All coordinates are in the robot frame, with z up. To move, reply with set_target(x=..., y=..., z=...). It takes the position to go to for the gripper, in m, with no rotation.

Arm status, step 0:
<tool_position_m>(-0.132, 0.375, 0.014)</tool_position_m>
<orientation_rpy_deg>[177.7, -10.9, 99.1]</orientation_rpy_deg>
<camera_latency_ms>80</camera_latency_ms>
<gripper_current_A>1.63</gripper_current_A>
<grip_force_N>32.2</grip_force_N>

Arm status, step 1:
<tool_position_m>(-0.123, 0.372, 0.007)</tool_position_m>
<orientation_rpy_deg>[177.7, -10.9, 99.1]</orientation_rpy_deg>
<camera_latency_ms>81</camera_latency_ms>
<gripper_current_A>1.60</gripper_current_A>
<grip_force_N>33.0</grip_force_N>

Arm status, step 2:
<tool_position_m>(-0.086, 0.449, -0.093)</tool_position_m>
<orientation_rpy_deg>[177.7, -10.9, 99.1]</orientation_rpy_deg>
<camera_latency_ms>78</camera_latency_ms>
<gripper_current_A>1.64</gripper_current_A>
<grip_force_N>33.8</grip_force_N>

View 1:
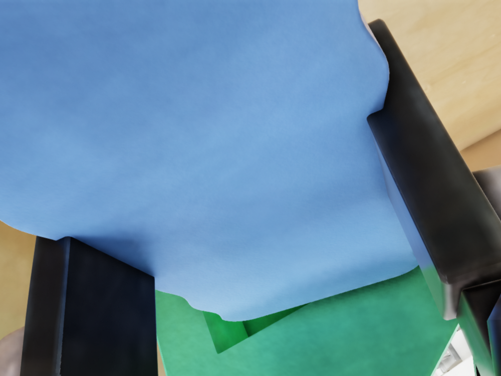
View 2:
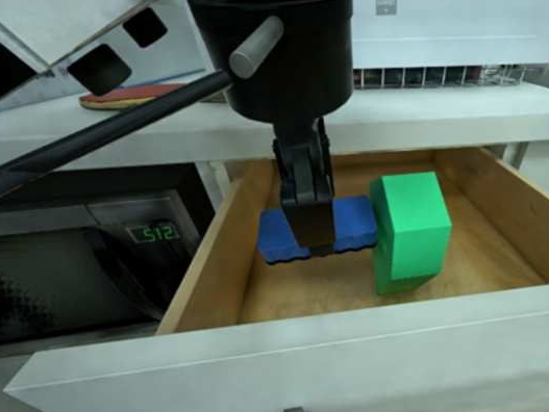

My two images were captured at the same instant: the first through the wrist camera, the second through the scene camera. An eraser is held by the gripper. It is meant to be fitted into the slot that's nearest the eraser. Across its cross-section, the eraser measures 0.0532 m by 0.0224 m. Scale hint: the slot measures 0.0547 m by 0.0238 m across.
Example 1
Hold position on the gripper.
set_target(x=-0.086, y=0.449, z=-0.093)
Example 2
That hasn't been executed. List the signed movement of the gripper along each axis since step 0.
(0.046, 0.074, -0.107)
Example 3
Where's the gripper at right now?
(-0.086, 0.449, -0.093)
